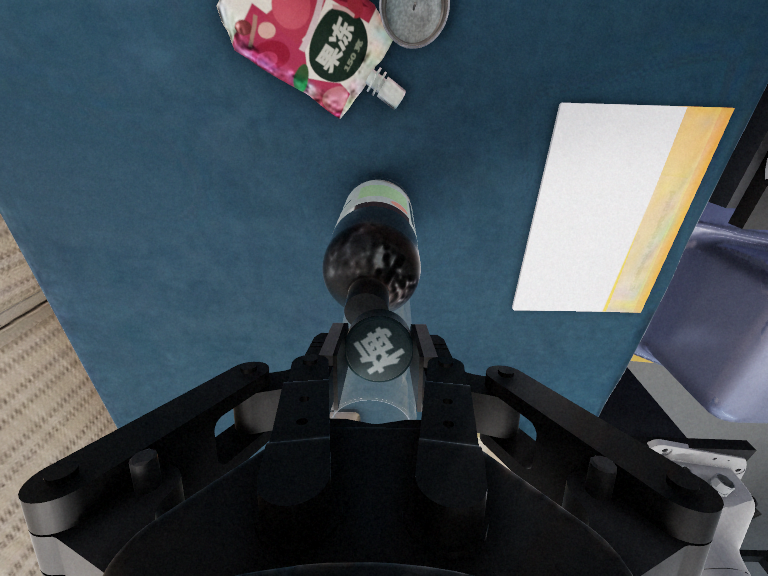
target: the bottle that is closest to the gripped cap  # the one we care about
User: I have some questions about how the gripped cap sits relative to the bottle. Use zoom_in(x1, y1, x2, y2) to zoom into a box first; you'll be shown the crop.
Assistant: zoom_in(310, 270, 440, 400)
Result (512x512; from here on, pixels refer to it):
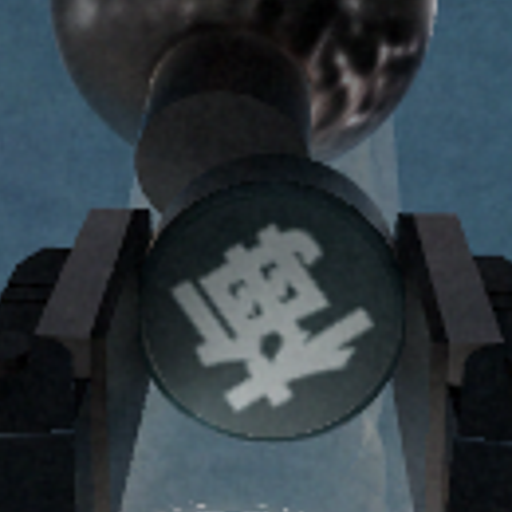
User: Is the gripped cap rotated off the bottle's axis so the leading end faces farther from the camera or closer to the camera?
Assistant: Farther
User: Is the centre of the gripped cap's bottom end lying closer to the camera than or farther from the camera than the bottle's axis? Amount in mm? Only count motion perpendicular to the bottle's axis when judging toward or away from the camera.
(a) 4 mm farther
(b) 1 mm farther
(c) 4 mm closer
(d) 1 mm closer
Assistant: c
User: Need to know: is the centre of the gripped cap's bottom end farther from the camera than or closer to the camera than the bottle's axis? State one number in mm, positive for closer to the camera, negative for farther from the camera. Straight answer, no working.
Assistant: 4
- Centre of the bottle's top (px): (222, 167)
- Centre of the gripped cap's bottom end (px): (272, 275)
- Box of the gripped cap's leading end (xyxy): [146, 153, 398, 395]
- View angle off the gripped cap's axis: 18 deg
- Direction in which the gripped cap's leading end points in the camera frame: [0.00, -0.16, 0.99]
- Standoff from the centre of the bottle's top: 28 mm
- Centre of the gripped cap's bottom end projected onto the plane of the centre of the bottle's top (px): (279, 147)
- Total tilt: 21 deg
